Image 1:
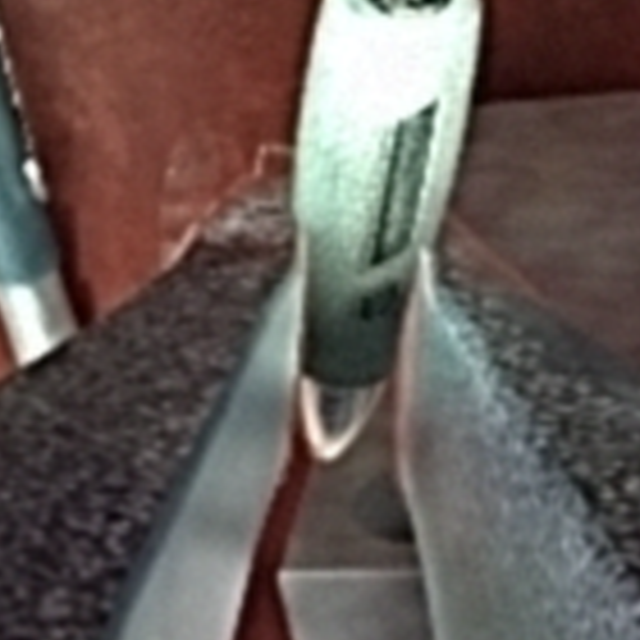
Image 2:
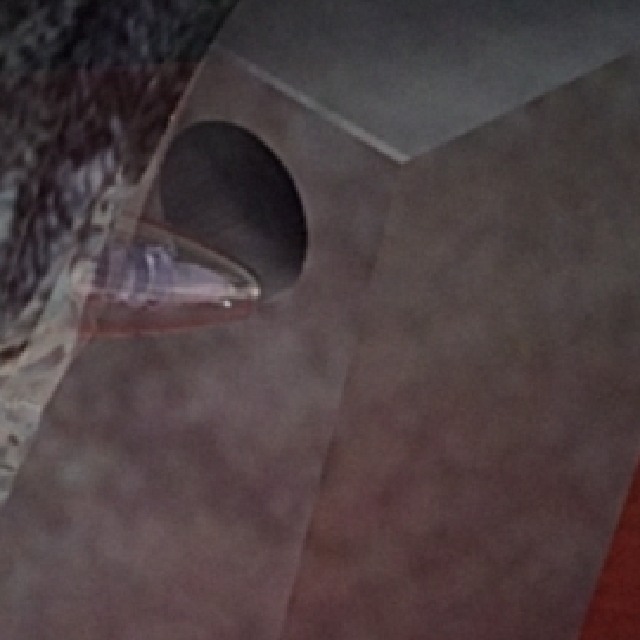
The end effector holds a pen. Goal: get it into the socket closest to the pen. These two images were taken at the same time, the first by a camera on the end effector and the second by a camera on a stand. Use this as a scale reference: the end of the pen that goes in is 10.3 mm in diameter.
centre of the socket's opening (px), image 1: (416, 501)
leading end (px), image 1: (324, 450)
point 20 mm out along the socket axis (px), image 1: (383, 317)
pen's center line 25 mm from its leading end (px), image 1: (353, 282)
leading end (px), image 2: (246, 293)
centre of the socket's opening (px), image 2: (231, 213)
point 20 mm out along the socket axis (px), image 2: (2, 323)
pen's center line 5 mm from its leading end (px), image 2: (181, 282)
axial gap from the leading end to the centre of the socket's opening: 6.9 mm
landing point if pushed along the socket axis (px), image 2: (323, 254)
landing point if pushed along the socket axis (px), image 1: (337, 510)

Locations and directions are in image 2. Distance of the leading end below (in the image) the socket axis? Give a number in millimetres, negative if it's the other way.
+4.7

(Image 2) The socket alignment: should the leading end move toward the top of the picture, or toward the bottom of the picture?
up

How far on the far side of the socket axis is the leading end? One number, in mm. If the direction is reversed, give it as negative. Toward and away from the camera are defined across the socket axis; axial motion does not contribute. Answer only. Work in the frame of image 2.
-5.5

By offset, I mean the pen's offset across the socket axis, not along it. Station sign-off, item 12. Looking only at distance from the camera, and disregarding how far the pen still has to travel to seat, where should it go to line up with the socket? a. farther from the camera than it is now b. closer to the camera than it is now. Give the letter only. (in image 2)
a

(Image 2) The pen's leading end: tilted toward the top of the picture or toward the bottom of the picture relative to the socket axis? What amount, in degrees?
27° down

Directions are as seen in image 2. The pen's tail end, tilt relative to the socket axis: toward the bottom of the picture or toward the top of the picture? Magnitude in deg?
27° up
